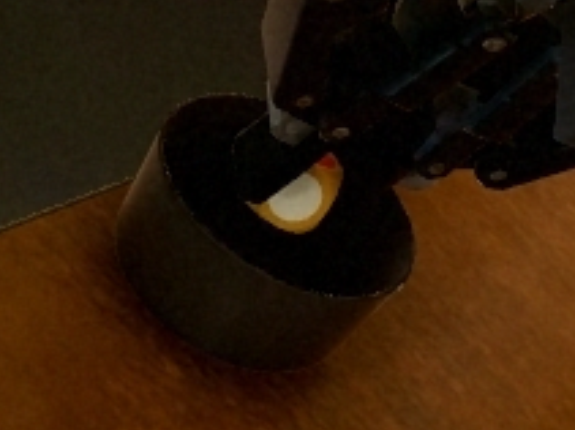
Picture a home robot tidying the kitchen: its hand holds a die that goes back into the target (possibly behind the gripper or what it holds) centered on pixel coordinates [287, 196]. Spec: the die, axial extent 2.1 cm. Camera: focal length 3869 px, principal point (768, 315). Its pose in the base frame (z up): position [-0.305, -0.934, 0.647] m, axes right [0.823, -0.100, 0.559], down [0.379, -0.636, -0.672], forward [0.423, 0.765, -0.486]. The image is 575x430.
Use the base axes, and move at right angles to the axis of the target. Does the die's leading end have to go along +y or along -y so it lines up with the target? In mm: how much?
+y, 13.6 mm
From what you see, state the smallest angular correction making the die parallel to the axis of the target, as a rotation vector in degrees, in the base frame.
[14, -3, 0]
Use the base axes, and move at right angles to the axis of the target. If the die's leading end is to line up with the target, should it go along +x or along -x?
+x
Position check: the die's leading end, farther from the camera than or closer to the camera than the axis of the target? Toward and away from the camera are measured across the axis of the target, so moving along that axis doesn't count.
closer
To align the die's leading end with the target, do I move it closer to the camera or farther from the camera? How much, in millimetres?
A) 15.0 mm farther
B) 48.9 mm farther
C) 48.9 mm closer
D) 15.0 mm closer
A
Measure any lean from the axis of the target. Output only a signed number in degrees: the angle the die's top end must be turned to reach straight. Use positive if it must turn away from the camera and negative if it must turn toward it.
-14
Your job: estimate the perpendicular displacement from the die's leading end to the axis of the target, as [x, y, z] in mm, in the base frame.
[6.3, 13.6, 0.0]
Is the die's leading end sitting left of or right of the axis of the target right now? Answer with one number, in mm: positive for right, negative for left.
-0.9
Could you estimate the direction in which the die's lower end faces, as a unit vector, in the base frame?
[-0.05, -0.24, -0.97]
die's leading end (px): (272, 212)
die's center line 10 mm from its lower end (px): (291, 183)
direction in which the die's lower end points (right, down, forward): [-0.56, 0.78, 0.27]
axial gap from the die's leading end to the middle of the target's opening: 2.4 mm
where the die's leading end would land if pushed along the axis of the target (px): (268, 217)
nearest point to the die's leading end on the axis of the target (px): (291, 191)
